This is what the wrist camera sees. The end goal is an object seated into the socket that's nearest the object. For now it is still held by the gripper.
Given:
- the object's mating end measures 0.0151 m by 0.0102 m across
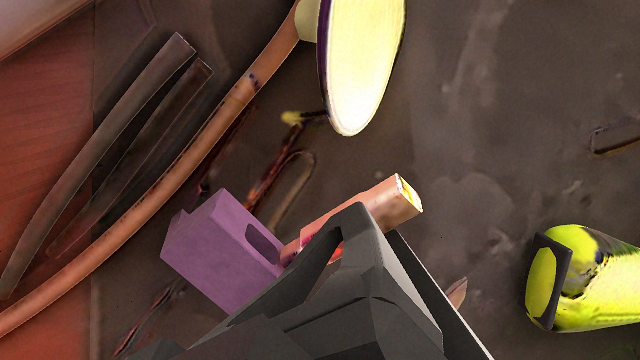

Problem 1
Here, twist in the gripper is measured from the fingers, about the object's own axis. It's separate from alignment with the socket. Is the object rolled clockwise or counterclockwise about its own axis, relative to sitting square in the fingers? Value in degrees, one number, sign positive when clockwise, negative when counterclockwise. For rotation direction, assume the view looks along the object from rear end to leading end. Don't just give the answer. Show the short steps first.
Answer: Across its leading end, its midline runs from (280, 254) to (299, 267)
Square in the fingers, that would run from (280, 252) to (298, 269)
So it's rolled about 11° counterclockwise
So: -11
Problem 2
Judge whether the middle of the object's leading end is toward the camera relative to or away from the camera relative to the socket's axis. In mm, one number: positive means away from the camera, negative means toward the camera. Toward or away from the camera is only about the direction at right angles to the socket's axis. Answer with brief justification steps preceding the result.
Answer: Leading end at (289, 261), socket at (262, 244)
Gap along the axis ≈ 2.7 mm
Pushed straight in, it lands at (284, 264)
Its miss has a component of 6.4 px away from the camera
Scale that way ≈ 1.08 px/mm
Offset = 6.4 / 1.08 = 5.9 mm
So: 5.9
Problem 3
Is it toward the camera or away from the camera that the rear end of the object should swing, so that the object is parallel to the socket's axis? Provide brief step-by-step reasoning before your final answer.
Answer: If it were straight, the object would be seen about 66° from end-on
It's seen about 55° from end-on
Its rear end leans 66 - 55 = 11° toward the camera, so its leading end points away from the camera
So: away
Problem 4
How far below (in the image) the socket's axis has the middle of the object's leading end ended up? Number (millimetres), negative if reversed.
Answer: 12.3
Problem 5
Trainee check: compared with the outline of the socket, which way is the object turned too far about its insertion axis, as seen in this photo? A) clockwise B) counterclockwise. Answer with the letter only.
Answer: B
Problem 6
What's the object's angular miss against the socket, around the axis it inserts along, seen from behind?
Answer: 10 degrees counterclockwise
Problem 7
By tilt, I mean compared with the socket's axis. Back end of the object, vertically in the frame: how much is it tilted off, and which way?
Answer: 4°, down
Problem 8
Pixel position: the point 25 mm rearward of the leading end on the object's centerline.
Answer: (335, 234)
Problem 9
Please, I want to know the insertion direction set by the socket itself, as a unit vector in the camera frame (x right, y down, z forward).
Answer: [-0.76, 0.59, 0.26]
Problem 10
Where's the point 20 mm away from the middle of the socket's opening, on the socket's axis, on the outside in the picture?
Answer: (299, 215)
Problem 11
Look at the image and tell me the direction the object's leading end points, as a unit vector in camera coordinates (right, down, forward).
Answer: [-0.74, 0.50, 0.45]
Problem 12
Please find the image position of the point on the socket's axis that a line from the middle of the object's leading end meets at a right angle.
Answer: (267, 240)
